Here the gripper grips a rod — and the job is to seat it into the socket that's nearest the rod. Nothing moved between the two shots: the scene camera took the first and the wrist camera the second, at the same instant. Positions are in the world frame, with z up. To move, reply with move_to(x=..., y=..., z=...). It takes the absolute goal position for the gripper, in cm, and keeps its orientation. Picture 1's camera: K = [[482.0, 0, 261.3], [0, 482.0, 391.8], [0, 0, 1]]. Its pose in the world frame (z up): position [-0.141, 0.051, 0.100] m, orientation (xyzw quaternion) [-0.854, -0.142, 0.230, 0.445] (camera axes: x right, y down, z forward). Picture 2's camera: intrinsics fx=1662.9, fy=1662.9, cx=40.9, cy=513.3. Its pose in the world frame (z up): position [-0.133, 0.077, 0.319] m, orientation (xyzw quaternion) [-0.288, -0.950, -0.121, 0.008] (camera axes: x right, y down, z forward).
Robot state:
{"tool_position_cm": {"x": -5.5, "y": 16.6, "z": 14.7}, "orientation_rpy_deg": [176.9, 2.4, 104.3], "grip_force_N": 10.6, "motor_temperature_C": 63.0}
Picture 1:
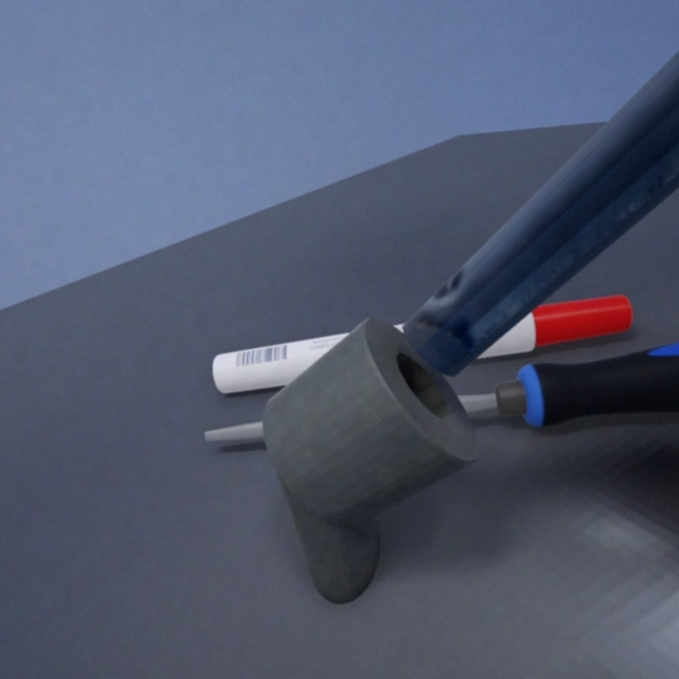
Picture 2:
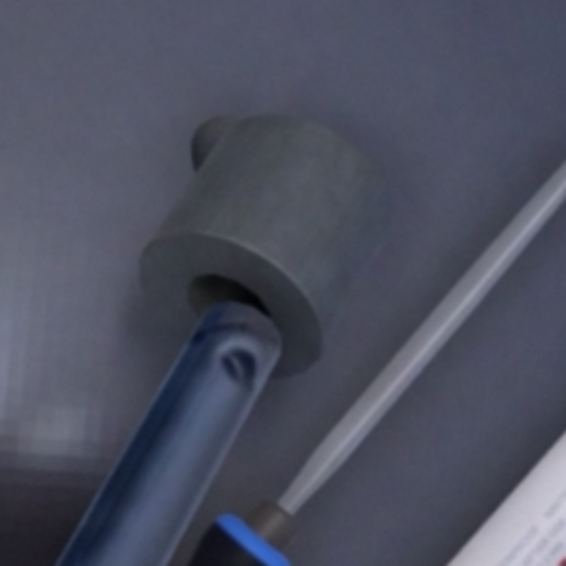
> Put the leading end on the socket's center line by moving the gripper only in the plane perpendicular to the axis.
move_to(x=-5.2, y=16.4, z=14.4)
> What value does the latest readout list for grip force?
10.6 N
